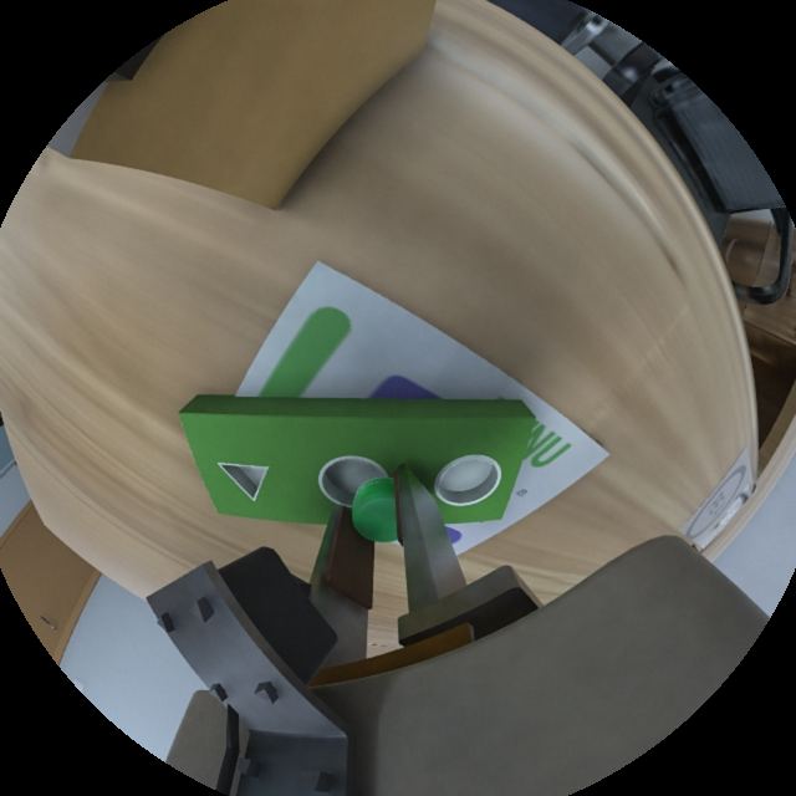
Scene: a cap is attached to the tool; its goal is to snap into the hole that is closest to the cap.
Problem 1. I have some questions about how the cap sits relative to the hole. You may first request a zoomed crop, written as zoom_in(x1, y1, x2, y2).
zoom_in(270, 400, 480, 610)
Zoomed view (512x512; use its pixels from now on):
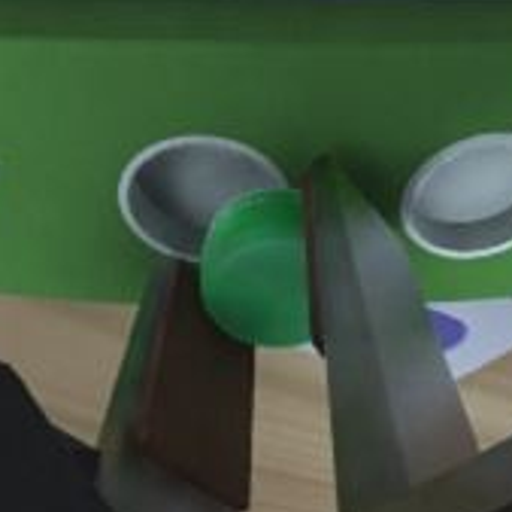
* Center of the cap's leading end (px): [278, 248]
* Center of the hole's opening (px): [204, 204]
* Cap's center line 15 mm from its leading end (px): [279, 295]
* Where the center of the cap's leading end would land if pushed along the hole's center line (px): [277, 236]

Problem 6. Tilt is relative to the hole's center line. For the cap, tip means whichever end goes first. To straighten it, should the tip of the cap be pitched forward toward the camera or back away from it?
The tip should be pitched forward toward the camera.

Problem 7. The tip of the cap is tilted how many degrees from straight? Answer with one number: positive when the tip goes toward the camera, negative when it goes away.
-10°

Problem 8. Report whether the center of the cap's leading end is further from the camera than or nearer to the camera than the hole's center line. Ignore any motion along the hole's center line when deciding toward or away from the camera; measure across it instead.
Further

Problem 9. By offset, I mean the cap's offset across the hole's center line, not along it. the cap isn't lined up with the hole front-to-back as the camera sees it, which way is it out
back, away from the camera

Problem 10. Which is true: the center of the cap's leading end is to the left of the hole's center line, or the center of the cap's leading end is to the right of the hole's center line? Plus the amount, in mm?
Right, 14.9 mm

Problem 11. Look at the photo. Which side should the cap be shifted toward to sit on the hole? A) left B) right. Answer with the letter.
A
